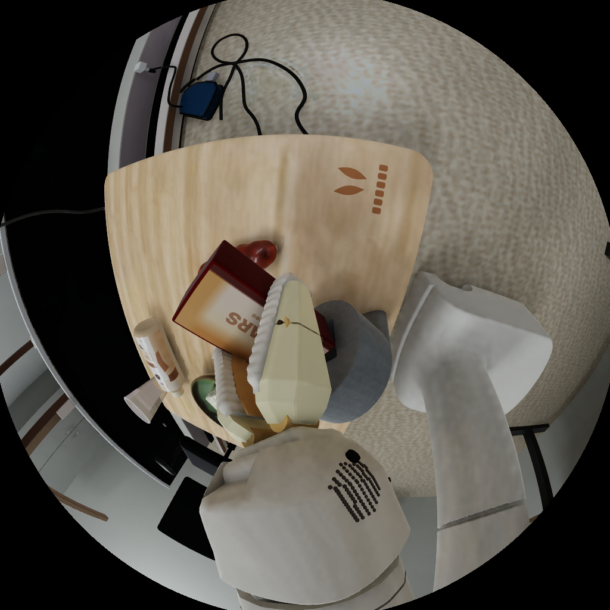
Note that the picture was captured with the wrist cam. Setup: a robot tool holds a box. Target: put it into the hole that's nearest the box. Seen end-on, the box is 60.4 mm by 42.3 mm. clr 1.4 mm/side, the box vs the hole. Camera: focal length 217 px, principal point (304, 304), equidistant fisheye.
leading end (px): (307, 349)
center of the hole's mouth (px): (309, 351)
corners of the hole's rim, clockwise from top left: (289, 347), (333, 318), (337, 356), (287, 382)
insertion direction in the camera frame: [0.72, 0.53, 0.44]
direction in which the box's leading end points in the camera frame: [0.69, 0.53, 0.50]
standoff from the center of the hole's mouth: 3.5 mm
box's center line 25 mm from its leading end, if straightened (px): (287, 337)
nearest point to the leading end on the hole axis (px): (307, 349)
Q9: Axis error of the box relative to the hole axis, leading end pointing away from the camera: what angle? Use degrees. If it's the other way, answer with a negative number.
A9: 4
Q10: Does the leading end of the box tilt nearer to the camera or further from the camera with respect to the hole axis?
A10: further
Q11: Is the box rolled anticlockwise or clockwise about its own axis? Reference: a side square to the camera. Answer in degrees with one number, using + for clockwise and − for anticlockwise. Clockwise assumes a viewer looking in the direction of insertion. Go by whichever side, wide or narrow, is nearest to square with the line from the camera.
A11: 31
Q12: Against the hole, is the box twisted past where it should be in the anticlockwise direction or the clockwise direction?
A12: anticlockwise
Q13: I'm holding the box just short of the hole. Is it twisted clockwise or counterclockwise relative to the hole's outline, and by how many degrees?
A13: Counterclockwise, 12 degrees.
